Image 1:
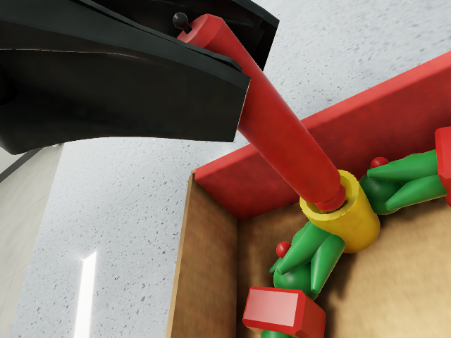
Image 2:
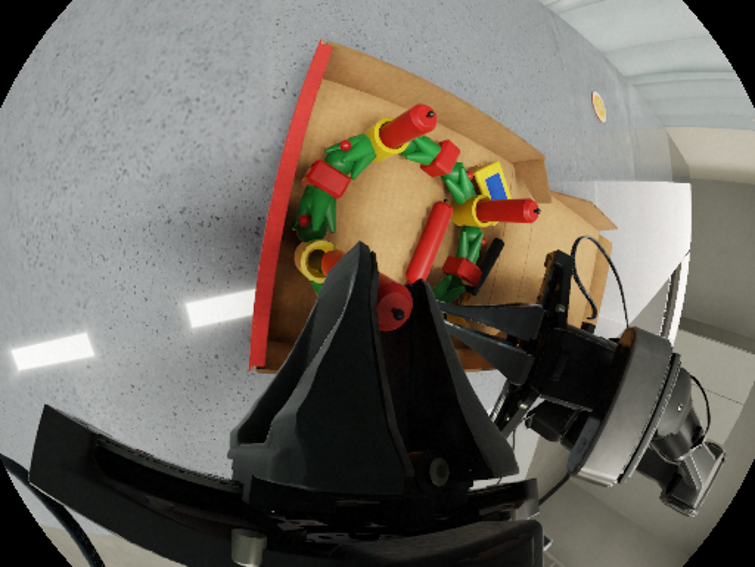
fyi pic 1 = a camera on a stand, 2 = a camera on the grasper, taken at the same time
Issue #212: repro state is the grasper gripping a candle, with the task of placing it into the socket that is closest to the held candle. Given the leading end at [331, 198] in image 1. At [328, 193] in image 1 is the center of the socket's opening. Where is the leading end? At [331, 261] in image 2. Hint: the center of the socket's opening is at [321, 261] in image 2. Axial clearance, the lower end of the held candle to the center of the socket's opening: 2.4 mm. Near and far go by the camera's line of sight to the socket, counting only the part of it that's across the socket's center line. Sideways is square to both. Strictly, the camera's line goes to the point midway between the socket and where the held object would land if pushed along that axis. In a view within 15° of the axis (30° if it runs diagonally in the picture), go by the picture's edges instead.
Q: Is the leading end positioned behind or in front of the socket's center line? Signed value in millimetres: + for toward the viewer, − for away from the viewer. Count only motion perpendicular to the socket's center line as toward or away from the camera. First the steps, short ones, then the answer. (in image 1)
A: Image 1: leading end at [331, 198], socket at [328, 193]
Image 2: leading end at [331, 261], socket at [321, 261]
Let g be the gap along the axis, d the offset away from image 1's camera, and s the offset to the right in image 1
s ≈ 0.1 mm
In image 1 it looks -2.3 mm out along the axis: 0.65 g + 0.76 d = -2.3
In image 2 it looks 4.6 mm out along the axis: 0.25 g - 0.81 d - 0.53 s = 4.6
Solving: g = 2.3 mm, d = -5.0 mm
Answer: 5.0
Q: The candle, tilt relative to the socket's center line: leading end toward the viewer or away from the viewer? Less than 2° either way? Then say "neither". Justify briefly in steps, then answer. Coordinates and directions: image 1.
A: Leading end at [331, 198]
50 mm back along its center line: [256, 110]
If it were straight, that would be at [268, 104]
The difference has a component of 2.2 px away from the viewer
At about 1.81 px/mm, that's 2.2 / 1.81 = 1.2 mm
Its back end leans asin(1.2 / 50) = 1° that way, so its leading end points toward the viewer
Answer: neither
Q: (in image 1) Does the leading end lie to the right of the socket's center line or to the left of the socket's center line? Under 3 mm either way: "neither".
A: neither
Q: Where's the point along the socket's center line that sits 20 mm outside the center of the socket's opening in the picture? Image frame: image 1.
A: [307, 162]
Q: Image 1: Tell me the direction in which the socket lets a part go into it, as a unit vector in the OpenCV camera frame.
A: [0.55, 0.60, 0.58]
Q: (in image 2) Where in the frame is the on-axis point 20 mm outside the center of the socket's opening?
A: [330, 266]
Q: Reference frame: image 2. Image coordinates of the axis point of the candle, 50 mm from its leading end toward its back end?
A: [361, 285]
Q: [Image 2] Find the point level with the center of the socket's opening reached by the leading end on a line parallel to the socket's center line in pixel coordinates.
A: [330, 260]
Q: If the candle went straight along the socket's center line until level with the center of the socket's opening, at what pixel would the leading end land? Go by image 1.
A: [334, 202]
